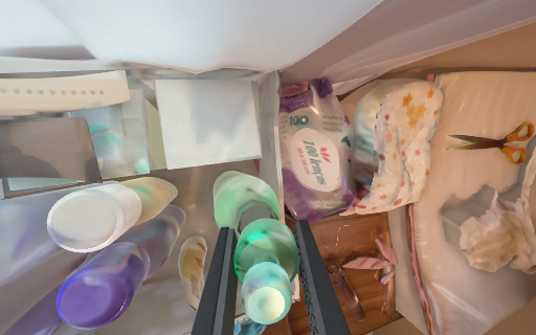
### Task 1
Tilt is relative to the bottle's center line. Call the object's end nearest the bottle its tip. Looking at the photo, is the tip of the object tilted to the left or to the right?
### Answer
To the right.
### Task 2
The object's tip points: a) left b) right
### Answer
b
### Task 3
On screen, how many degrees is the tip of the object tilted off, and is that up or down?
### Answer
5°, up
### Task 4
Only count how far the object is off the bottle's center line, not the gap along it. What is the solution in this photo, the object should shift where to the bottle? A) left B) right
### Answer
A
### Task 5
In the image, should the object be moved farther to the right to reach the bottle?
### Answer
No
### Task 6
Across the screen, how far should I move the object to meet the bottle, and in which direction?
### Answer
1 mm to the left
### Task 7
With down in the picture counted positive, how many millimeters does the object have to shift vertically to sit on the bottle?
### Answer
-9 mm
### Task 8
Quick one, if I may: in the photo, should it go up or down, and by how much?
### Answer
Up, 9 mm
